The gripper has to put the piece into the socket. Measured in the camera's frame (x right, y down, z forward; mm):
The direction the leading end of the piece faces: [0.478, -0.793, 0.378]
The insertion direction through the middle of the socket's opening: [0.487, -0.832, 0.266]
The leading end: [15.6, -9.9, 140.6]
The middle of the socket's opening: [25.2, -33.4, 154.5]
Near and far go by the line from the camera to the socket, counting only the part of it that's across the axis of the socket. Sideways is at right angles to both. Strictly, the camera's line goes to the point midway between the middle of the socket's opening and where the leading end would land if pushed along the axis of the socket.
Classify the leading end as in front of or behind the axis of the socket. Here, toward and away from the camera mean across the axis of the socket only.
in front

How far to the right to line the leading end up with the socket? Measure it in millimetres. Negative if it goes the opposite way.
-3.9

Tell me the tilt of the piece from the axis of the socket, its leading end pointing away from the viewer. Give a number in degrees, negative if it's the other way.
6.8
